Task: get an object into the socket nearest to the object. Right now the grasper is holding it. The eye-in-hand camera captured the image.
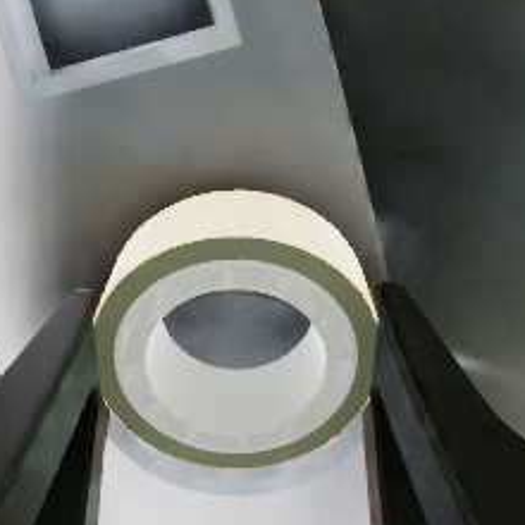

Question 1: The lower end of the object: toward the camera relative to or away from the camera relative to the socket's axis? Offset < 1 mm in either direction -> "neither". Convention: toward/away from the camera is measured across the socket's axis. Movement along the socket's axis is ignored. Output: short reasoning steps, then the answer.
Leading end at [237, 307], socket at [233, 397]
Gap along the axis ≈ 1.0 mm
Pushed straight in, it lands at [237, 304]
Its miss has a component of 92.9 px toward the camera
Scale that way ≈ 4.75 px/mm
Offset = 92.9 / 4.75 = 19.6 mm
So: toward
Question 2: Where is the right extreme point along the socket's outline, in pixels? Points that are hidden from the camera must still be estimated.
[354, 400]
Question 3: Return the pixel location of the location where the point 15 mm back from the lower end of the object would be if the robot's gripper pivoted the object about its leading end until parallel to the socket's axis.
[234, 356]
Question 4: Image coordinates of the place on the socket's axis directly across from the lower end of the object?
[233, 400]
